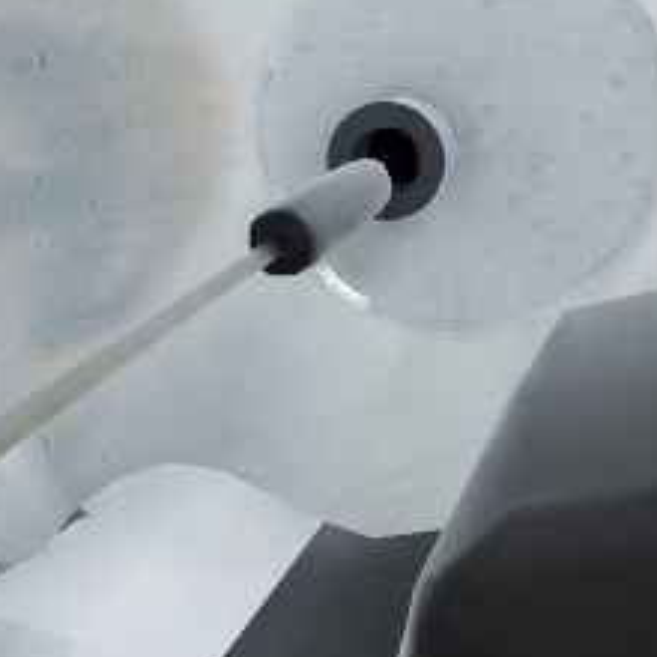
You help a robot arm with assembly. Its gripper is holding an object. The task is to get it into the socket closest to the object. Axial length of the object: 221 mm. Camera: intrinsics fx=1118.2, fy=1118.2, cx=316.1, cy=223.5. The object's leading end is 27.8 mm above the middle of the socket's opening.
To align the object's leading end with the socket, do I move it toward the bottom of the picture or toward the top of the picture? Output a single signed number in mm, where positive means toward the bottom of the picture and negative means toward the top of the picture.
-2.8

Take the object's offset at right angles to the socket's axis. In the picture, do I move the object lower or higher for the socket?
Move it higher in the picture.

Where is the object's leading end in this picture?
x=365, y=185

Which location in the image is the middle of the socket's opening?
x=385, y=161

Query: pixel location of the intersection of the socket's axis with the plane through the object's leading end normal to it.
x=367, y=172

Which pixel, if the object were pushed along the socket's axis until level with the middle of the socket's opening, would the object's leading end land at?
x=383, y=173

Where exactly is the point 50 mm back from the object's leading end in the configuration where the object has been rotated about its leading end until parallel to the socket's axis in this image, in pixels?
x=322, y=215
